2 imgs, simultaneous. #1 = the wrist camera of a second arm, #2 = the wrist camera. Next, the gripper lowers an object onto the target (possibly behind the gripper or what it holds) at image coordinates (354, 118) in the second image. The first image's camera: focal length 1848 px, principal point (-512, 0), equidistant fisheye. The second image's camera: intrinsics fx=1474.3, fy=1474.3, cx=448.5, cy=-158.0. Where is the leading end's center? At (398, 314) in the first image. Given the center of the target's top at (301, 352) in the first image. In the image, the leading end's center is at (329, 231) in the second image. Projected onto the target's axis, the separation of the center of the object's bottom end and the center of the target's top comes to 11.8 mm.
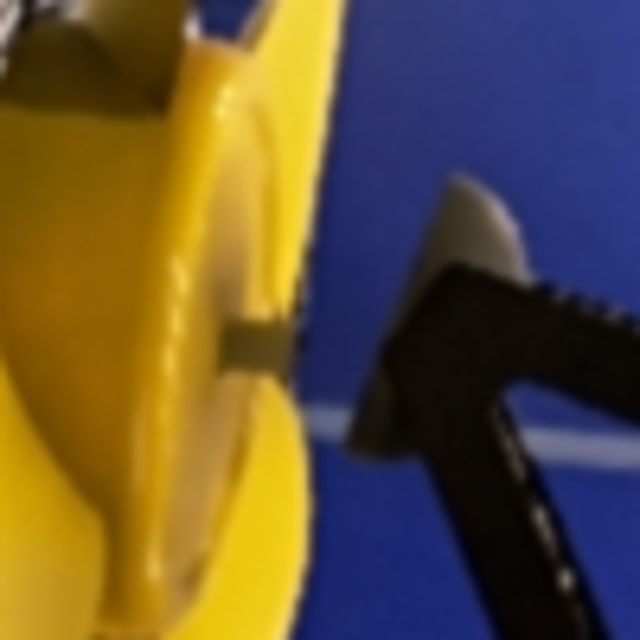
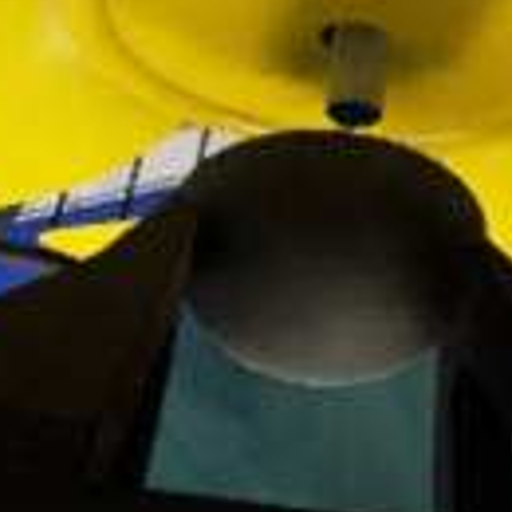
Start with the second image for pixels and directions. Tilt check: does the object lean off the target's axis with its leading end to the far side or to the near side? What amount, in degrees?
16° to the far side
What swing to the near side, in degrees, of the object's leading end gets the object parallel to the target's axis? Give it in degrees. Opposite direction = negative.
+16
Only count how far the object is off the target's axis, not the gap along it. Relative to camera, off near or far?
Far
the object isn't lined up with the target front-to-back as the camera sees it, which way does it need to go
forward, toward the camera
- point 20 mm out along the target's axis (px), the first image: (455, 369)
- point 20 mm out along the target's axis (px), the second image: (338, 286)
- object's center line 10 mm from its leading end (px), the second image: (321, 307)
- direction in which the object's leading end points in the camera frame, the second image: [0.03, -0.64, 0.77]
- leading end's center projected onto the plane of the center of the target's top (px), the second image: (339, 137)
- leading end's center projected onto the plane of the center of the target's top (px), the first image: (308, 304)
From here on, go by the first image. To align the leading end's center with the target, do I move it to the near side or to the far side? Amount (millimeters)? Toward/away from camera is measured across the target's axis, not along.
0.6 mm to the near side
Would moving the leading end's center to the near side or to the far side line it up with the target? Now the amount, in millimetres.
0.6 mm to the near side
